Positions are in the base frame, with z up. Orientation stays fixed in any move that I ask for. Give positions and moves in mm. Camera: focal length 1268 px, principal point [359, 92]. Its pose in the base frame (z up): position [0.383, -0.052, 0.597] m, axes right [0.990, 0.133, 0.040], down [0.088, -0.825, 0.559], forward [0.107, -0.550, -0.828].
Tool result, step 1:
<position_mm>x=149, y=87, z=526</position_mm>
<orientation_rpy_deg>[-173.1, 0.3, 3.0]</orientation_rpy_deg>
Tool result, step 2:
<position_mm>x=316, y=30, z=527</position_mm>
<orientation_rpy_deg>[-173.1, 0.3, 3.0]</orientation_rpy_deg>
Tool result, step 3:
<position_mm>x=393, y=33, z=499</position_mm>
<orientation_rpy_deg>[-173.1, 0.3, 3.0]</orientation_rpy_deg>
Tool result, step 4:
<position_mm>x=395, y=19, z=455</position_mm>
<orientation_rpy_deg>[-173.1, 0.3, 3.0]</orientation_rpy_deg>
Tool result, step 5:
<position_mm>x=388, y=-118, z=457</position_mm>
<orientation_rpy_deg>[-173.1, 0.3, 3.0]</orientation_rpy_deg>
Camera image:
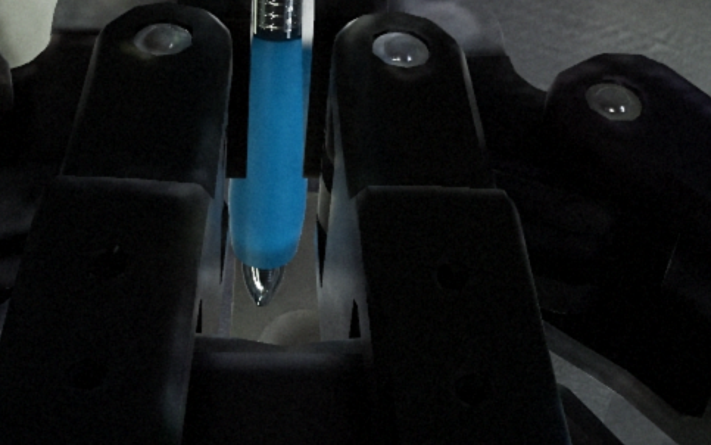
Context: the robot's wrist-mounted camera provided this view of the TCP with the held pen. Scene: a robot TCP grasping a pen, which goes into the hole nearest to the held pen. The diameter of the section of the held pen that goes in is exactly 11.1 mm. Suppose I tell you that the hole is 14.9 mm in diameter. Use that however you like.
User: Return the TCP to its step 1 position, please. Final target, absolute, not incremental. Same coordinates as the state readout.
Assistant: x=149, y=87, z=526

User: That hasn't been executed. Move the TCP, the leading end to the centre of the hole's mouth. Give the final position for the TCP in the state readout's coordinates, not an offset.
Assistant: x=395, y=-124, z=461

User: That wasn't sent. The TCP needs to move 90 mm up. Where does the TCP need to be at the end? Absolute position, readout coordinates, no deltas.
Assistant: x=388, y=-118, z=547
